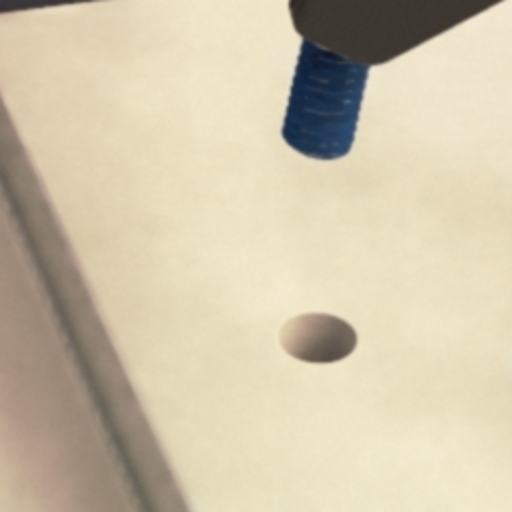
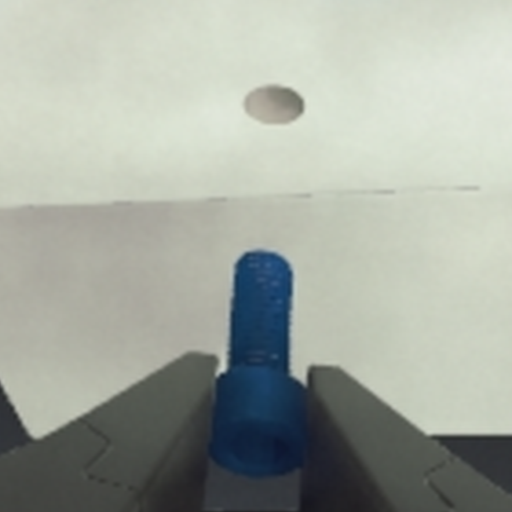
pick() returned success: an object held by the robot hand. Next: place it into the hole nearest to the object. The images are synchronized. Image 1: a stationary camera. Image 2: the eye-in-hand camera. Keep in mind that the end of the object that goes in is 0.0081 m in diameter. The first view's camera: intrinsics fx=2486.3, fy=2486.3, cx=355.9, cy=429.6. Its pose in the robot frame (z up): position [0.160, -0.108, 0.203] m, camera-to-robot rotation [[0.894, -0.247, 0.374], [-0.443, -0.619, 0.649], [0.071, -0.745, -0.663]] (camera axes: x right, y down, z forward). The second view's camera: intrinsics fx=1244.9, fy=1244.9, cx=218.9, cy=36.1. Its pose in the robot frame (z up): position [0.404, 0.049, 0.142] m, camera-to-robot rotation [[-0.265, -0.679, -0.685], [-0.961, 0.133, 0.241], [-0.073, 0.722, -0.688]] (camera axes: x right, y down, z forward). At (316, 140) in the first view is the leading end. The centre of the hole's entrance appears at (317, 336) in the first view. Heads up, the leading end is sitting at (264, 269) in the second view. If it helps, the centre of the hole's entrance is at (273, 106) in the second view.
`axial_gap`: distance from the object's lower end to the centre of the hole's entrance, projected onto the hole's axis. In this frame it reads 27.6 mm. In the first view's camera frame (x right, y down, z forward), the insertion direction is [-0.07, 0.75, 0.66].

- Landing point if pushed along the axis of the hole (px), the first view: (301, 337)
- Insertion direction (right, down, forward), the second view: [0.07, -0.72, 0.69]
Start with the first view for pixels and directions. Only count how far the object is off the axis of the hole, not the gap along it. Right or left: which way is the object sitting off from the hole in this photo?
left
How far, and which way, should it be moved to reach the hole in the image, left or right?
1.7 mm right
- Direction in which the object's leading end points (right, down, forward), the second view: [0.06, -0.63, 0.78]
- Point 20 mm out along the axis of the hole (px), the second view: (267, 215)
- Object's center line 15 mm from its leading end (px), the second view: (260, 360)
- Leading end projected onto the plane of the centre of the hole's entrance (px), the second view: (272, 113)
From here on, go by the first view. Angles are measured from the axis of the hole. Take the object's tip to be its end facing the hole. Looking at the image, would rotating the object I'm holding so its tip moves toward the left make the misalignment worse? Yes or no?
Yes
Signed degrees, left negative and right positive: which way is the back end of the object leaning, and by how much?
+8°
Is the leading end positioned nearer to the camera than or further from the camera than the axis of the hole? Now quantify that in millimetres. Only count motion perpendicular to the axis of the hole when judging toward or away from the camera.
0.3 mm nearer
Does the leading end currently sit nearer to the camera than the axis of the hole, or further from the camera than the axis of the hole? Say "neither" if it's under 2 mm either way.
neither
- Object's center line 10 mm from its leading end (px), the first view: (334, 64)
